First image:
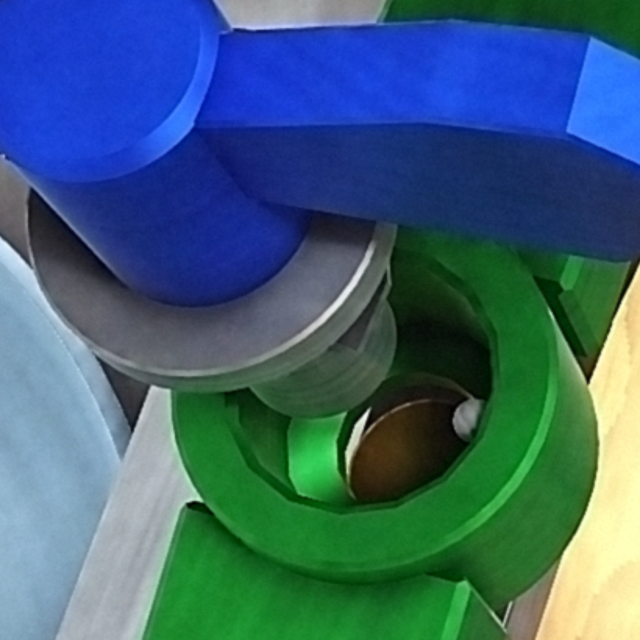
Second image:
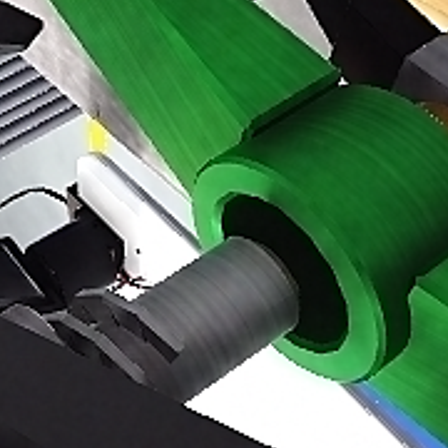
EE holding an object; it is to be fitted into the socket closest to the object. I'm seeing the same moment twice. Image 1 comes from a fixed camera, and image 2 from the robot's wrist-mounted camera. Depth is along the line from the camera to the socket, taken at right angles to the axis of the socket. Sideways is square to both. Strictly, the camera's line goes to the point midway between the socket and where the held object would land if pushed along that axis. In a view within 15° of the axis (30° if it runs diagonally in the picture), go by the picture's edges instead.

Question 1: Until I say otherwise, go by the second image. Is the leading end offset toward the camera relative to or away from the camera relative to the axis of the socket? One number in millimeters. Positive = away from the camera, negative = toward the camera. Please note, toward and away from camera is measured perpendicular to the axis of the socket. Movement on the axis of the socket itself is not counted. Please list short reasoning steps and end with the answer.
The second image: leading end at (269, 276), socket at (275, 272)
The first image: leading end at (322, 348), socket at (361, 377)
Let g be the gap along the axis, d the offset away from the second image's camera, and s the offset downward in the second image
s ≈ -0.1 mm
In the second image it looks 0.8 mm out along the axis: 0.88 g + 0.48 d = 0.8
In the first image it looks 3.5 mm out along the axis: 0.41 g - 0.86 d + 0.3 s = 3.5
Solving: g = 2.5 mm, d = -2.9 mm
So: -2.9
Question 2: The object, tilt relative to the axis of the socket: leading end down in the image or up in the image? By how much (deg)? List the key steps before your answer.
Leading end at (269, 276)
10 mm back along its center line: (200, 322)
If it were straight, that would be at (201, 322)
The difference has a component of 1.1 px up in the image
At about 9.58 px/mm, that's 1.1 / 9.58 = 0.1 mm
Its tail end leans asin(0.1 / 10) = 1° that way, so its leading end points down in the image
So: down, 1°
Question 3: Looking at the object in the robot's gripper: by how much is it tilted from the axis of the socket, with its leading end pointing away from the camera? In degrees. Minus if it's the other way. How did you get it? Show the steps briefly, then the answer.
Leading end at (269, 276)
10 mm back along its center line: (200, 322)
If it were straight, that would be at (201, 322)
The difference has a component of 0.8 px away from the camera
At about 3.61 px/mm, that's 0.8 / 3.61 = 0.2 mm
Its tail end leans asin(0.2 / 10) = 1° that way, so its leading end points toward the camera
So: -1
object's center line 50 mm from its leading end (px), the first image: (102, 69)
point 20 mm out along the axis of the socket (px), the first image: (289, 281)
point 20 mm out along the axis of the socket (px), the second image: (140, 365)
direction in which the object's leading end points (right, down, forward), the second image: [0.83, -0.45, 0.32]
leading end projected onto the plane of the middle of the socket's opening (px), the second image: (285, 265)
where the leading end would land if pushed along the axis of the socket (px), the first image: (331, 359)
